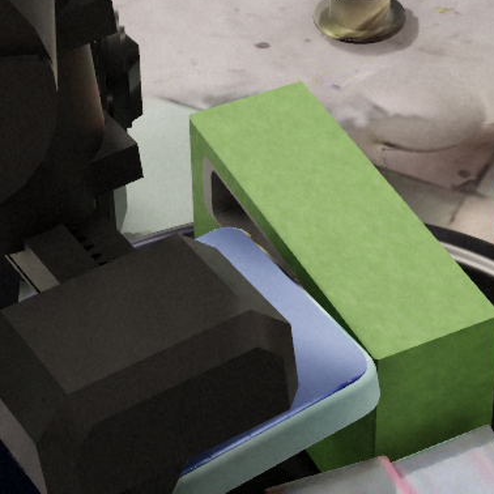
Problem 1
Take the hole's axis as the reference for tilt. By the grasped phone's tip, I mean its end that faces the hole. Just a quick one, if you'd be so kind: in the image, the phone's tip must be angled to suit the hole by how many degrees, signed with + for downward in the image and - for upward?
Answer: +8.1°
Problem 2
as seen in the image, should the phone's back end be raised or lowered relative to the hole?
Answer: it should be raised.
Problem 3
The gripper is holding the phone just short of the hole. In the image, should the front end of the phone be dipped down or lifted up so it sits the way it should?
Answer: down
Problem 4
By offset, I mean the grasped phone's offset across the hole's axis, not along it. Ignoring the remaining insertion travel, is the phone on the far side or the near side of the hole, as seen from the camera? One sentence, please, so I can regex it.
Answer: It is on the near side.
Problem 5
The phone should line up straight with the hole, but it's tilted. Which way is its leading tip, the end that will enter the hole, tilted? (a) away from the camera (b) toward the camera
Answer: b
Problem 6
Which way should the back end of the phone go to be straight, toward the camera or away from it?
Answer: Toward the camera, by 2.0°.
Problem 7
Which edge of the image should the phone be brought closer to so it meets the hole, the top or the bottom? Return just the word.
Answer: top
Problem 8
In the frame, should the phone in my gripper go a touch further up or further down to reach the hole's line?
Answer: up
